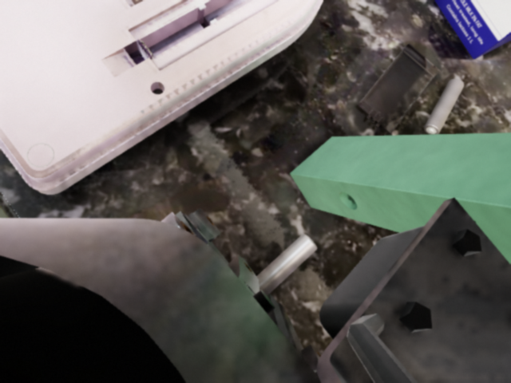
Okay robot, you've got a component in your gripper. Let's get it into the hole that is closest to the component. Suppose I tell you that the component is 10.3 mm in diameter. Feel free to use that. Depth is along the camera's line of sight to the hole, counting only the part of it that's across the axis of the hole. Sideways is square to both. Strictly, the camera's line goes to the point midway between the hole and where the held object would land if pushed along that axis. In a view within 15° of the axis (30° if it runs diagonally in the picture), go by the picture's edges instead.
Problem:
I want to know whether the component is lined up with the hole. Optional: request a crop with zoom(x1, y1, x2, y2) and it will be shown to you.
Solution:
zoom(250, 150, 410, 310)
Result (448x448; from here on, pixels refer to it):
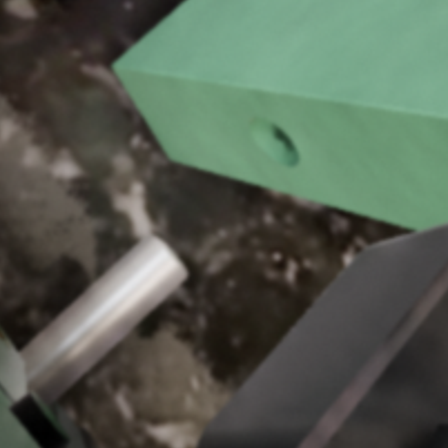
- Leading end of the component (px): [170, 252]
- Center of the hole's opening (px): [273, 142]
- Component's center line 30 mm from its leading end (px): [46, 367]
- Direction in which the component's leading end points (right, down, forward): [0.75, -0.66, 0.12]
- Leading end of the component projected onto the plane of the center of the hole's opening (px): [260, 166]
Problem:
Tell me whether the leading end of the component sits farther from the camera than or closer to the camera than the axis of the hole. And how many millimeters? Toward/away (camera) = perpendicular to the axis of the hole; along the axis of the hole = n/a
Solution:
Farther, 11.7 mm
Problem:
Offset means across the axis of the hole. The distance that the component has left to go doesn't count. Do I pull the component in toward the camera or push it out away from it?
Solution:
Pull it in toward the camera, 11.7 mm.
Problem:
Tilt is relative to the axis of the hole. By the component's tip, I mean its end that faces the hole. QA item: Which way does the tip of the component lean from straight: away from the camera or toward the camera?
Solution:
The tip leans 8° toward the camera.
